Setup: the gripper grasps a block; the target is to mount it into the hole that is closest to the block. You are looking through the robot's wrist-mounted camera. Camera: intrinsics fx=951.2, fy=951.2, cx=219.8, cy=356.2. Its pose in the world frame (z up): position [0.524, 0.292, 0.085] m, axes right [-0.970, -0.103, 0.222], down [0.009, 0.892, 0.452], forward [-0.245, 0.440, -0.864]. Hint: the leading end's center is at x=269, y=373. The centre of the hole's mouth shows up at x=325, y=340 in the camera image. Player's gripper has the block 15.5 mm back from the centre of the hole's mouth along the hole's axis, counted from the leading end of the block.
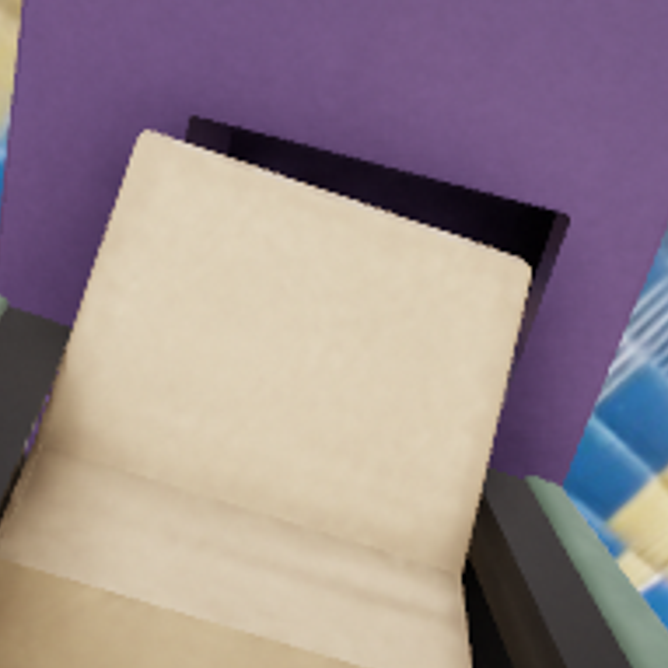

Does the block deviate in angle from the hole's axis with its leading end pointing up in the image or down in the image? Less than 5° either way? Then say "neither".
neither
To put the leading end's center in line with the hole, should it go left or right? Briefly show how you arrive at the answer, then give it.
Leading end at x=269, y=373, hole at x=325, y=340
Gap along the axis ≈ 15.5 mm
Pushed straight in, it lands at x=297, y=334
Its miss has a component of 28.0 px left
Scale that way ≈ 7.01 px/mm
Offset = 28.0 / 7.01 = 4.0 mm
Answer: Right
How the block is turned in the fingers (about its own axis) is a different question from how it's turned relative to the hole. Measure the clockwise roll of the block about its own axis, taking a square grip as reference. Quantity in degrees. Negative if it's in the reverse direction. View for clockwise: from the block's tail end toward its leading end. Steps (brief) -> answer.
Across its leading end, its midline runs from x=87, y=314 to x=445, y=430
Square in the fingers, that would run from x=88, y=309 to x=442, y=434
So it's rolled about 2° counterclockwise
Answer: -2
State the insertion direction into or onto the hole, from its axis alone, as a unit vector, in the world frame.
[-0.52, 0.06, -0.85]
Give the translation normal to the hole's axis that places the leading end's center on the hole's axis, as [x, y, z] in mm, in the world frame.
[-3.4, 0.0, 2.1]
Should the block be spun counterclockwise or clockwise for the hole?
Counterclockwise
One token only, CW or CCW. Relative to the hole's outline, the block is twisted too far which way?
CW
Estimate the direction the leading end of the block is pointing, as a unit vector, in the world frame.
[-0.26, 0.08, -0.96]
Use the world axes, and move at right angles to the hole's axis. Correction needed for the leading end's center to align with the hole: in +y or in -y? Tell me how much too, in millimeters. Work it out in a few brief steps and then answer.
Move right ≈ 4.0 mm, along [-0.85, -0.13, 0.51]
Move down in the image ≈ 0.5 mm, along [-0.08, 0.99, 0.12]
y: 4.0 × -0.13 + 0.5 × 0.99 = 0.0 mm
Answer: 0.0 mm
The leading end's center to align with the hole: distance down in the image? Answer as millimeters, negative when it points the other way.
0.5
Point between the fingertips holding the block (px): x=243, y=461
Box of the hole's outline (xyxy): [130, 114, 572, 550]
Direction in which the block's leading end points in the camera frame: [0.03, -0.37, 0.93]
